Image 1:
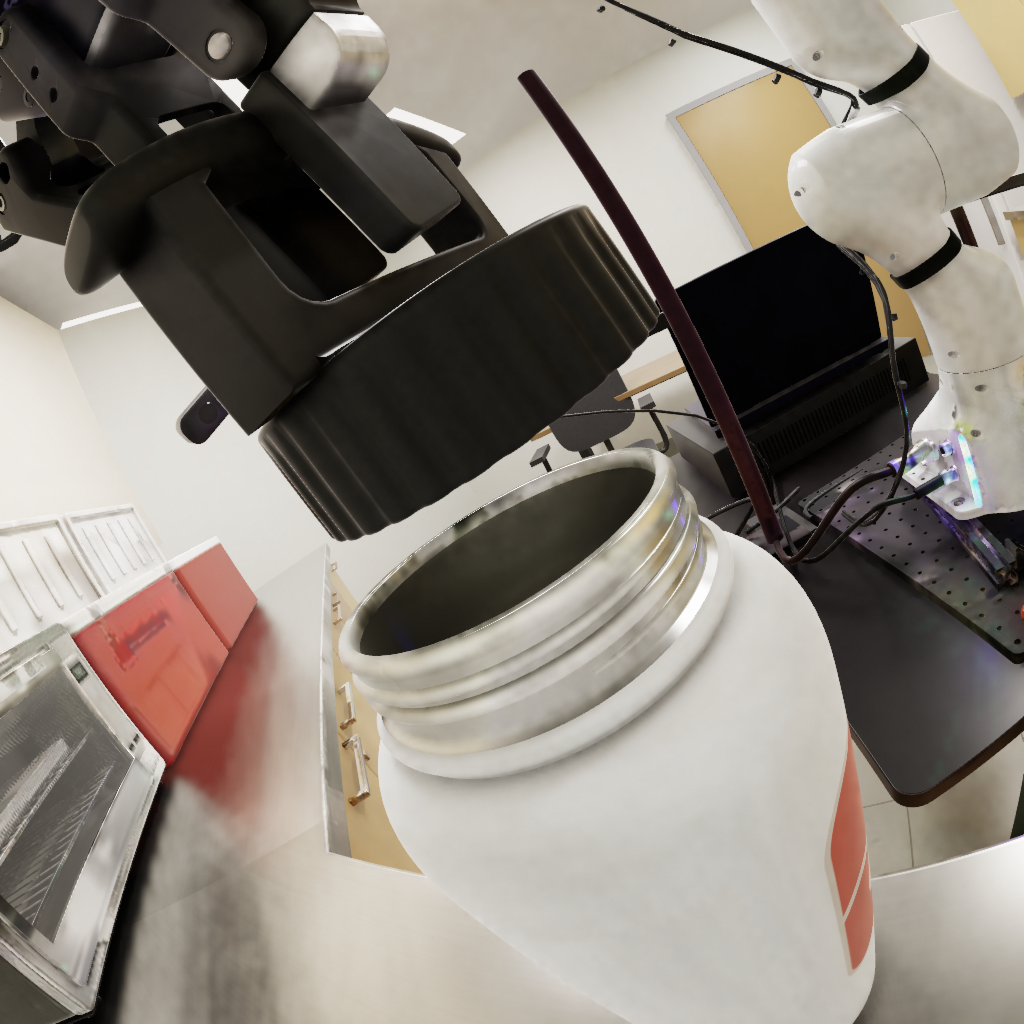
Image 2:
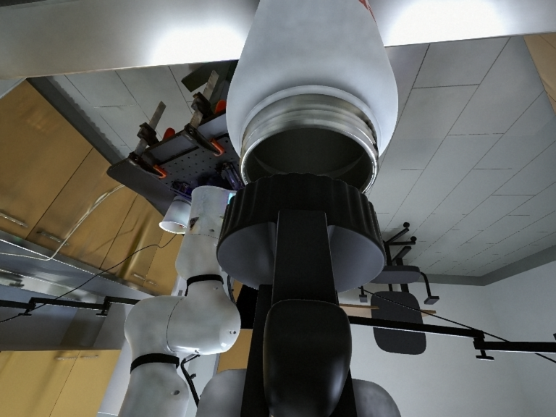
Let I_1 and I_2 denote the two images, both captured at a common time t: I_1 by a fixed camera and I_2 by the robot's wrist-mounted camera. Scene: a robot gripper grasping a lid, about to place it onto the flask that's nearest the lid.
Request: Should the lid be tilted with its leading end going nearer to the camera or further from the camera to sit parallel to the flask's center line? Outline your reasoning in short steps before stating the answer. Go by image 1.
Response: Leading end at (489, 416)
30 mm back along its center line: (391, 277)
If it were straight, that would be at (405, 273)
The difference has a component of 4.9 px nearer to the camera
At about 1.47 px/mm, that's 4.9 / 1.47 = 3.3 mm
Its back end leans asin(3.3 / 30) = 6° that way, so its leading end points further from the camera
Final answer: nearer
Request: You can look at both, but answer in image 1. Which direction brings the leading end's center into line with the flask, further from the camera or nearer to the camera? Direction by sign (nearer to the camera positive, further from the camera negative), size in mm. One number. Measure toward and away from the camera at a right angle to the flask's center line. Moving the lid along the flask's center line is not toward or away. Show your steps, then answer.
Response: Image 1: leading end at (489, 416), flask at (493, 540)
Image 2: leading end at (298, 225), flask at (306, 179)
Let g be the gap along the axis, d the offset away from image 1's camera, and s the offset to the right in image 1
s ≈ 10.1 mm
In image 1 it looks 19.0 mm out along the axis: 0.97 g + 0.26 d - 0.02 s = 19.0
In image 2 it looks -3.2 mm across the axis (right is positive): 0.56 d - 0.83 s = -3.2
Solving: g = 17.3 mm, d = 9.3 mm
Final answer: +9.3
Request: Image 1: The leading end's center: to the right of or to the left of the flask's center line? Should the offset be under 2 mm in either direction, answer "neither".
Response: right
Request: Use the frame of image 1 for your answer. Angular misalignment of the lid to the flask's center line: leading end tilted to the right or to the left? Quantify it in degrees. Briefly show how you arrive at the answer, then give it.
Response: Leading end at (489, 416)
30 mm back along its center line: (391, 277)
If it were straight, that would be at (405, 273)
The difference has a component of 15.9 px to the left
At about 5.78 px/mm, that's 15.9 / 5.78 = 2.8 mm
Its back end leans asin(2.8 / 30) = 5° that way, so its leading end points to the right
Final answer: 5 deg right
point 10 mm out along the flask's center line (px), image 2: (305, 197)
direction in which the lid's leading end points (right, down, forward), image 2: [0.09, -0.76, 0.64]
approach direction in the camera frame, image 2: [0.09, -0.85, 0.52]
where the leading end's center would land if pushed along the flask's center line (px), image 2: (299, 196)
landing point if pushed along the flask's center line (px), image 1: (537, 499)
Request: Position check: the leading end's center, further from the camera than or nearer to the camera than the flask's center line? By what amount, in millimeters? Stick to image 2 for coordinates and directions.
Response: 13.4 mm further
